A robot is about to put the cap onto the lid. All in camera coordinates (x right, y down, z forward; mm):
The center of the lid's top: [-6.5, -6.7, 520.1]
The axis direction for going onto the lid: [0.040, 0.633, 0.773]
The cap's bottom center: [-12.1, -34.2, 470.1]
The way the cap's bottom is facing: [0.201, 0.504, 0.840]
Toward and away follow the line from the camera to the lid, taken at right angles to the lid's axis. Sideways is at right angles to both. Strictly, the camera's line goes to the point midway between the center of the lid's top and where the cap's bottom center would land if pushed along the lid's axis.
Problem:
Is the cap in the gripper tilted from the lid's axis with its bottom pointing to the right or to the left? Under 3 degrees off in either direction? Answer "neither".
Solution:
right

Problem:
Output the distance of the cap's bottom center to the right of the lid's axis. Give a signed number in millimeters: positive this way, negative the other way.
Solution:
-4.1

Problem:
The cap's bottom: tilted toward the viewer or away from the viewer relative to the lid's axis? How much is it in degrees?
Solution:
away, 8 degrees

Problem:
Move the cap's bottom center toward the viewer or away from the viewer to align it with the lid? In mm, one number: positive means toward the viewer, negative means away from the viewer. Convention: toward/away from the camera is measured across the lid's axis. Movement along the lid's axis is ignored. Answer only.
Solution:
-10.1
